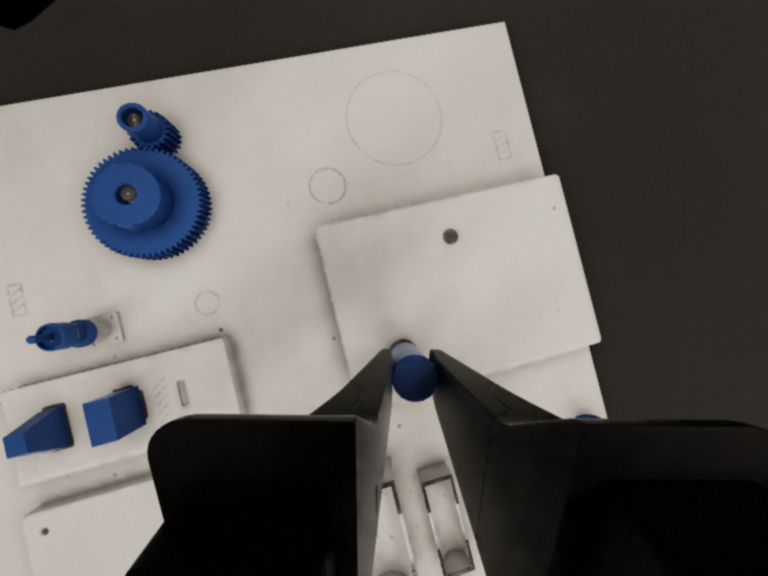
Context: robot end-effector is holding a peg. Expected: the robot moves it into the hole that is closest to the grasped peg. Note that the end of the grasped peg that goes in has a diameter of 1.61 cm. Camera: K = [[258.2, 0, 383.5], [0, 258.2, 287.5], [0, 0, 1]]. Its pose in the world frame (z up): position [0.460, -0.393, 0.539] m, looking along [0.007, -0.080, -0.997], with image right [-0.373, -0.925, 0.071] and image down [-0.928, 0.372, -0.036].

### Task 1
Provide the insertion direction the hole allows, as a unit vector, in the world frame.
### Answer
[0.00, 0.00, -1.00]
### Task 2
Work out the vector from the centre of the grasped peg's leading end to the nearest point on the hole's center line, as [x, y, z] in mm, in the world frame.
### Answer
[0.1, 0.0, 0.0]
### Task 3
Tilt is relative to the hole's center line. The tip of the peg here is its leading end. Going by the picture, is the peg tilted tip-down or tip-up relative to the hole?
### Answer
tip-down
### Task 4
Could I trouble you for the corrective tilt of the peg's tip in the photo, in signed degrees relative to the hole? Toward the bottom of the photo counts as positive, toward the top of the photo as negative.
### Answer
-5°
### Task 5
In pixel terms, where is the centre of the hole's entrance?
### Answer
[403, 354]
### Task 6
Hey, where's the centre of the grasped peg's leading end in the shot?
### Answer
[405, 357]
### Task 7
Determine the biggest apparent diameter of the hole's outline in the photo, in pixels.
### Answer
30 px
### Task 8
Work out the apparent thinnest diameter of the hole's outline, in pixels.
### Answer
29 px
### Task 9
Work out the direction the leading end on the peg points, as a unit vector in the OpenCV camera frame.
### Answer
[0.02, 0.12, 0.99]
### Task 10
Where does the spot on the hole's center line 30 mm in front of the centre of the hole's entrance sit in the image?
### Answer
[413, 368]
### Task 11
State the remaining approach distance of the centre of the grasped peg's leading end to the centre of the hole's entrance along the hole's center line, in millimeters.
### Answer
Unclear from nearly end-on: roughly 2 to 18 mm. A look from the side would settle it.
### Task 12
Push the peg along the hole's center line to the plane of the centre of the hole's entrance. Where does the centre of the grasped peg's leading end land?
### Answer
[403, 354]
